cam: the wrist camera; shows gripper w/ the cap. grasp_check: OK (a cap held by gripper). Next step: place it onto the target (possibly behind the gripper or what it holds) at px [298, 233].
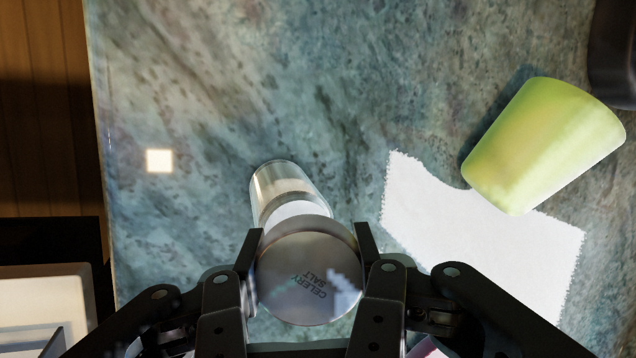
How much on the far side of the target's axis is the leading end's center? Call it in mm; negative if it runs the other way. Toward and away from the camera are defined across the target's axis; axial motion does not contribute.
-2.2
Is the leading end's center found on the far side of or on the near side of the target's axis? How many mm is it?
near side, 2.2 mm
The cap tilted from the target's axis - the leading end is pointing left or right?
right
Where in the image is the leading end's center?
(308, 261)
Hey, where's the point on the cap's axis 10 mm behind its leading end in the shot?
(308, 274)
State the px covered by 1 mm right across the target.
1.9
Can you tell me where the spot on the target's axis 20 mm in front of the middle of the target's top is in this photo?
(306, 251)
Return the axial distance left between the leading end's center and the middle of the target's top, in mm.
31.9 mm
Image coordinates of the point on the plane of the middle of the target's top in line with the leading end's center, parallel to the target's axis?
(296, 230)
